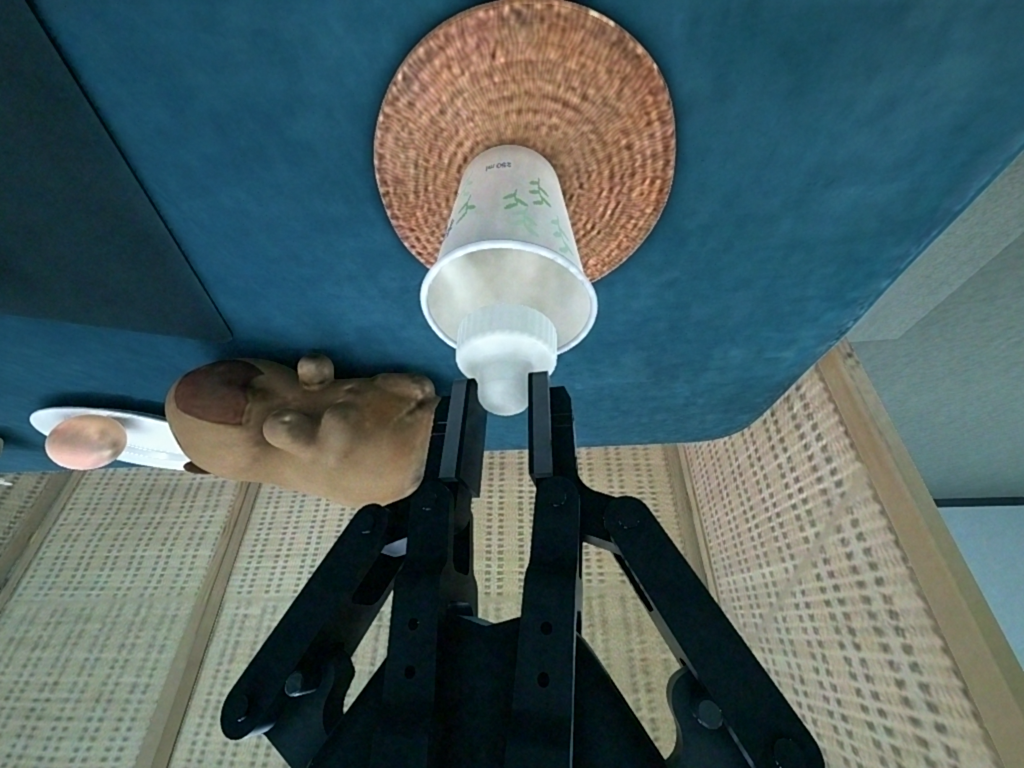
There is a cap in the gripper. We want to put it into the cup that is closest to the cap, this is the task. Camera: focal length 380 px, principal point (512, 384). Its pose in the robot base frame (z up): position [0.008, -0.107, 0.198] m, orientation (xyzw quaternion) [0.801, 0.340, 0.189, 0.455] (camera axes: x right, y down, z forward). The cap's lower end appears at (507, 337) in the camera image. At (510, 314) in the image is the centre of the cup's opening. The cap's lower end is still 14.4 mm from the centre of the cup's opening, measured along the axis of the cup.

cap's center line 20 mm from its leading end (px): (505, 379)
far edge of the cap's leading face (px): (507, 364)
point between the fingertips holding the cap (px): (505, 404)
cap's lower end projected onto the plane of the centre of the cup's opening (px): (507, 309)
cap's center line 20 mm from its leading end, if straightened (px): (506, 380)
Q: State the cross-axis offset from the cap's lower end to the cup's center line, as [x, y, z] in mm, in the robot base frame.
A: [3.0, -1.1, 0.0]
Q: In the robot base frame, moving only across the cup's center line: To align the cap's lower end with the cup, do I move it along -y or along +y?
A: -y
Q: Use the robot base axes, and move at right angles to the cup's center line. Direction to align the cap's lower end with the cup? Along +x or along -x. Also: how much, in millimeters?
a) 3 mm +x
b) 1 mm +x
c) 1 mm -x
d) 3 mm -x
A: a
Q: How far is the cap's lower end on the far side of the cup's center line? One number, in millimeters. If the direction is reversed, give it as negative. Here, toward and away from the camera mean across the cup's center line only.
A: -3
